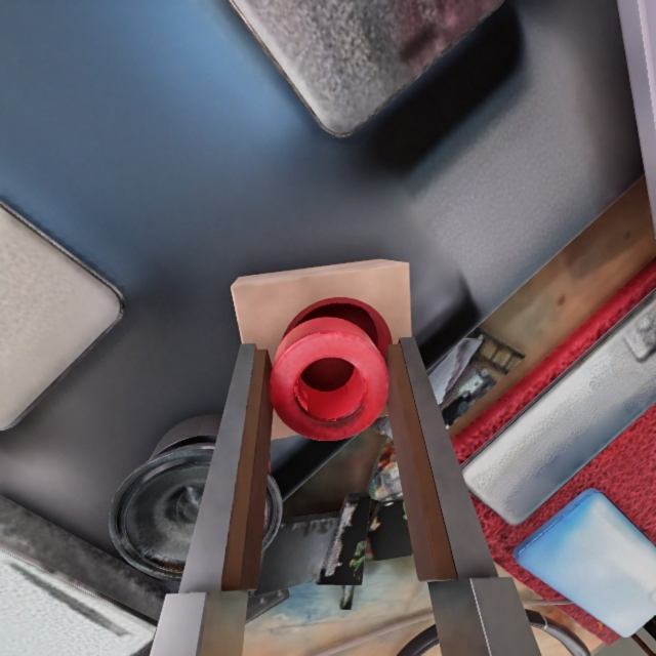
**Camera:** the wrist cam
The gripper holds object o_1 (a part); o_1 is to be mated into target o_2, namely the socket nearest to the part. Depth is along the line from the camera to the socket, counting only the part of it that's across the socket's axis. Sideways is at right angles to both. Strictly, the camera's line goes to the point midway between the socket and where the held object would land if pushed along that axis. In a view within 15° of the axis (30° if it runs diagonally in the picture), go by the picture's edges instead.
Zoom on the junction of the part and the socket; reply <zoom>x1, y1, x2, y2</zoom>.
<zoom>230, 260, 460, 490</zoom>
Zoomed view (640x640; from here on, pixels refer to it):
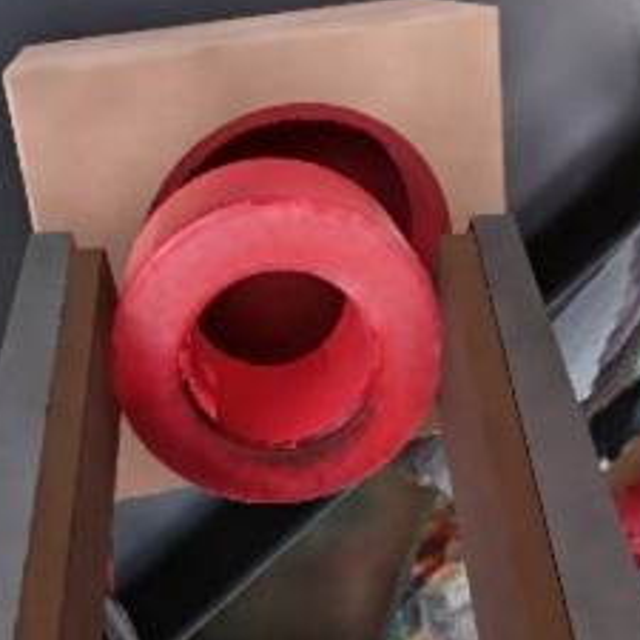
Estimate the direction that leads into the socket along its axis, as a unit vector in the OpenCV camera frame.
[-0.19, -0.26, 0.95]
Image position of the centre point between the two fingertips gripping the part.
[273, 282]
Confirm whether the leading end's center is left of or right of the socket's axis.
Left
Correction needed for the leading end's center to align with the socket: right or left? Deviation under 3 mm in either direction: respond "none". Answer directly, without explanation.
Right
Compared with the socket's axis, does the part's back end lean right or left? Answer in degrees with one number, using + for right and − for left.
-6
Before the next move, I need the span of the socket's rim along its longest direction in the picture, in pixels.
291
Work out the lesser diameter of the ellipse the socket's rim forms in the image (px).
267
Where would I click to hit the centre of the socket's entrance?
[300, 262]
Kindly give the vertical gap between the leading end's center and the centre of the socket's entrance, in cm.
0.70
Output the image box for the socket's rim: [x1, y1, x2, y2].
[153, 118, 437, 394]
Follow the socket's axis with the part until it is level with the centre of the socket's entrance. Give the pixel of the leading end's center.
[257, 272]
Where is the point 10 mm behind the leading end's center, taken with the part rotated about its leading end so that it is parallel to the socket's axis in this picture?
[287, 334]
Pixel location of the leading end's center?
[268, 295]
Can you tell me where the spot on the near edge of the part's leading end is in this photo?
[200, 172]
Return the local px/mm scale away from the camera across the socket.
7.9
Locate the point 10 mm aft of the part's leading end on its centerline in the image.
[276, 335]
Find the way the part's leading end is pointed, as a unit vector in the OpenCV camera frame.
[-0.07, -0.27, 0.96]
